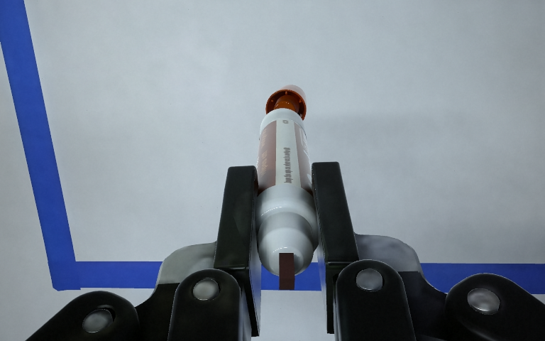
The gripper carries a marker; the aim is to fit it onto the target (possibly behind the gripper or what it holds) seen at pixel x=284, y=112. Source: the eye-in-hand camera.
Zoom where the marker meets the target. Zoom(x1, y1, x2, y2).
zoom(230, 90, 330, 190)
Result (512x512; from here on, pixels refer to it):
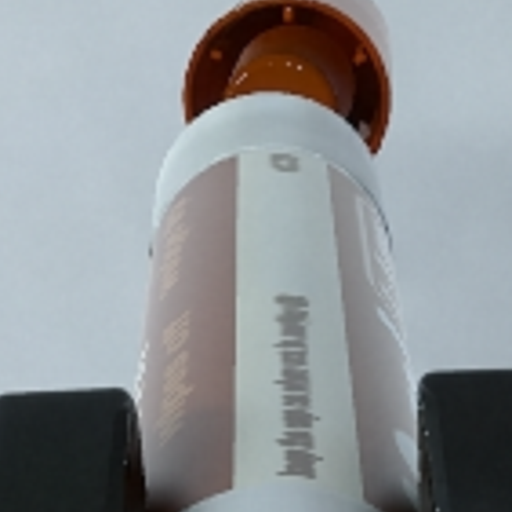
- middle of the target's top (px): [278, 113]
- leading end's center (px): [268, 203]
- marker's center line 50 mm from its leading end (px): [274, 427]
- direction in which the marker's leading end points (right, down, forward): [0.01, -0.34, 0.94]
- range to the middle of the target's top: 22.9 cm
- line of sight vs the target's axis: 13.9°

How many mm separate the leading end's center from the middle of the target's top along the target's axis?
Unclear from nearly end-on: roughly 12 to 36 mm. A look from the side would settle it.
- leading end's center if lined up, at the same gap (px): [246, 173]
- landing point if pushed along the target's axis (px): [298, 140]

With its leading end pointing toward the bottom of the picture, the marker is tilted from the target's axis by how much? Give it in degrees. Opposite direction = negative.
-1.2

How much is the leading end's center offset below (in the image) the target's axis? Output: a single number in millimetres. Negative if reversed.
2.3

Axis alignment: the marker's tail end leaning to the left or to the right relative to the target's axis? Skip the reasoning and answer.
right

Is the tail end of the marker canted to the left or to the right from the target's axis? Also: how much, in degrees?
right, 7.2°
